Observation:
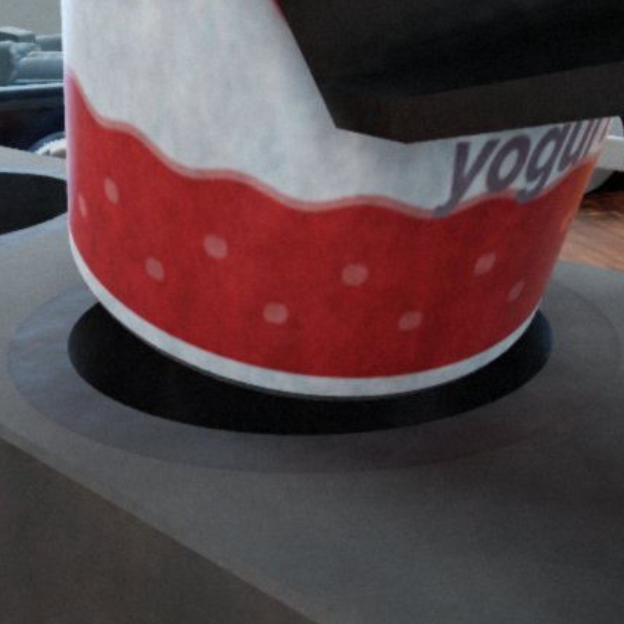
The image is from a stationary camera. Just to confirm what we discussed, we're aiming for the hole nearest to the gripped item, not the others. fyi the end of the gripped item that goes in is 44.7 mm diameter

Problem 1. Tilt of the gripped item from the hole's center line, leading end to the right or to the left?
Left
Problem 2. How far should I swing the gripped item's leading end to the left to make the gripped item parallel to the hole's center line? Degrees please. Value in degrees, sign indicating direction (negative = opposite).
-9
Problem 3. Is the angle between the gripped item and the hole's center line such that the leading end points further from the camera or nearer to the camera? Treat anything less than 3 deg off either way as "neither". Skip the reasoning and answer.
Further
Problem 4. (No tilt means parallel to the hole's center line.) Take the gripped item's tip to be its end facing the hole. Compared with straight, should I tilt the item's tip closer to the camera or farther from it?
Closer to the camera.
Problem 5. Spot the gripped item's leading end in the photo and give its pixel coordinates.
[304, 238]
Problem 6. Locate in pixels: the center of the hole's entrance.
[304, 323]
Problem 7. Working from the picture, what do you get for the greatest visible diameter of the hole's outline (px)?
484
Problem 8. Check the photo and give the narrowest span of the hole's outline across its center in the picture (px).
183
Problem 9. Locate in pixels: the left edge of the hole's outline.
[73, 327]
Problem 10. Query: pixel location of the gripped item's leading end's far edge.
[312, 124]
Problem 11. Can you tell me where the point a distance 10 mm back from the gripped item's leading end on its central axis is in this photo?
[320, 146]
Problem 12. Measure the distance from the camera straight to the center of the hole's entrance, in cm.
9.5 cm
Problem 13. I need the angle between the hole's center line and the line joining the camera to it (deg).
68
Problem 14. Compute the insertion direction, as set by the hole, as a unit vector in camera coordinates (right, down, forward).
[0.05, 0.93, 0.36]
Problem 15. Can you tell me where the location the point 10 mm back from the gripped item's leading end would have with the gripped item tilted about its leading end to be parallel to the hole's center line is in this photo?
[302, 132]
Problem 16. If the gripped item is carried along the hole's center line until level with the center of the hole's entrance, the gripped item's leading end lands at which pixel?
[305, 321]
